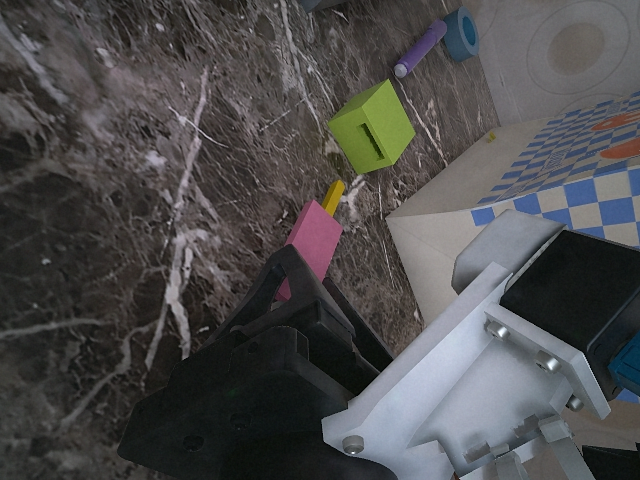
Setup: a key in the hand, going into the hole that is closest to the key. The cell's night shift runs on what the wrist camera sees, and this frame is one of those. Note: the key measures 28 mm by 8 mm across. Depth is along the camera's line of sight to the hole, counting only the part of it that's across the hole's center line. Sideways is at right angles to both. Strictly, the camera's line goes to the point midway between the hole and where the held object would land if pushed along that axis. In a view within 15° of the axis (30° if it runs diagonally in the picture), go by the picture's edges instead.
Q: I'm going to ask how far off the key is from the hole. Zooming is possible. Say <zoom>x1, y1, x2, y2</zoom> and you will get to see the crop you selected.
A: <zoom>210, 100, 410, 300</zoom>
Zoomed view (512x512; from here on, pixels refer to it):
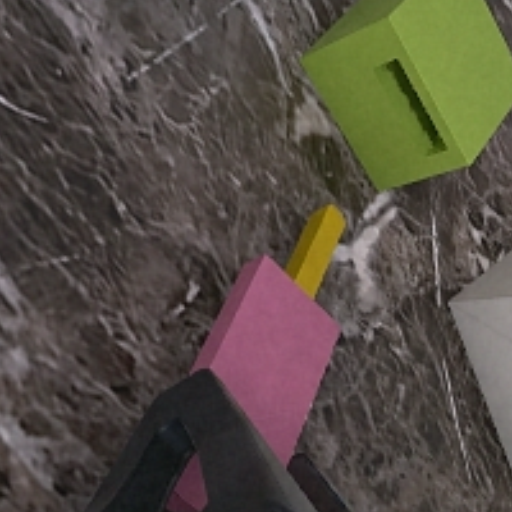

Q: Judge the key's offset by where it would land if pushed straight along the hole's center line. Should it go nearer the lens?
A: Yes

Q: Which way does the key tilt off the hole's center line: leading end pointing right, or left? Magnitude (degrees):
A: 11° left

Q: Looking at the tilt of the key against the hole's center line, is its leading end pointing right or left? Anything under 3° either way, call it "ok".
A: Left

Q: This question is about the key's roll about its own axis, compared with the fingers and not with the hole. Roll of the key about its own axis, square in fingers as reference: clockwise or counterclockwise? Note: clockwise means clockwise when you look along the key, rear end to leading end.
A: Counterclockwise

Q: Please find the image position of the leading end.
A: (331, 211)

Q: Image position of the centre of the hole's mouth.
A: (410, 109)

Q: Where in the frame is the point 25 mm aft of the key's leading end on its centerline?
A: (301, 278)

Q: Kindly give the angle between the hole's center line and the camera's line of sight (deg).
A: 40

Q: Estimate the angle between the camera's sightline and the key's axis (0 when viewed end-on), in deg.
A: 45

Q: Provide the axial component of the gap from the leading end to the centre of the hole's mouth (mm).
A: 35

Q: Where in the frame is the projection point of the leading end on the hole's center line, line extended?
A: (351, 180)

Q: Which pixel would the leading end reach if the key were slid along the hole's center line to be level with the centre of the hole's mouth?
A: (389, 141)
